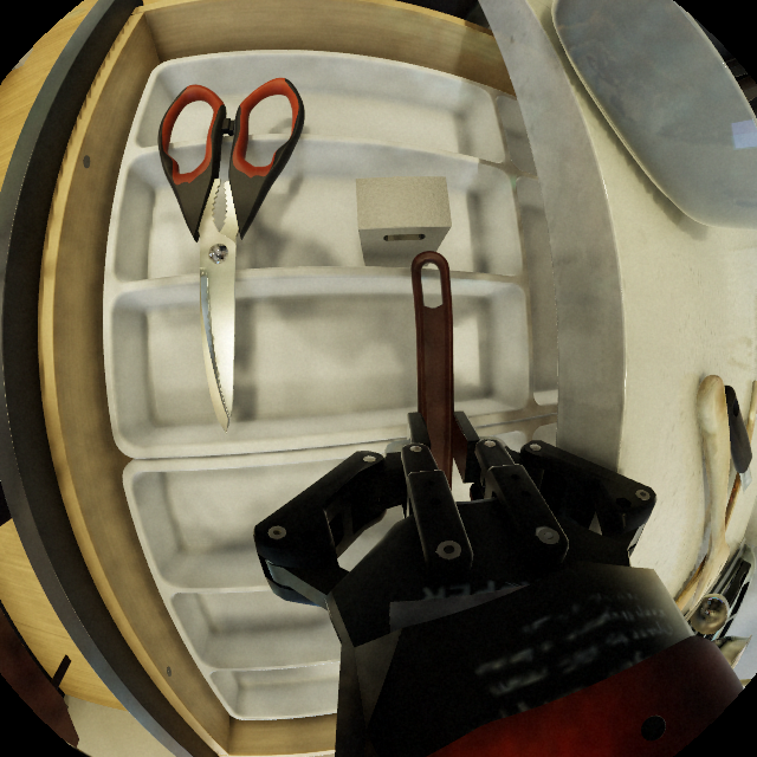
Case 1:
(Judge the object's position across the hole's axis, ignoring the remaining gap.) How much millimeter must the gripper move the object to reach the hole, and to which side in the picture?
11.7 mm to the left
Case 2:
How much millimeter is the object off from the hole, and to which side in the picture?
11.7 mm to the right
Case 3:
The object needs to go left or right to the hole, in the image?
Left
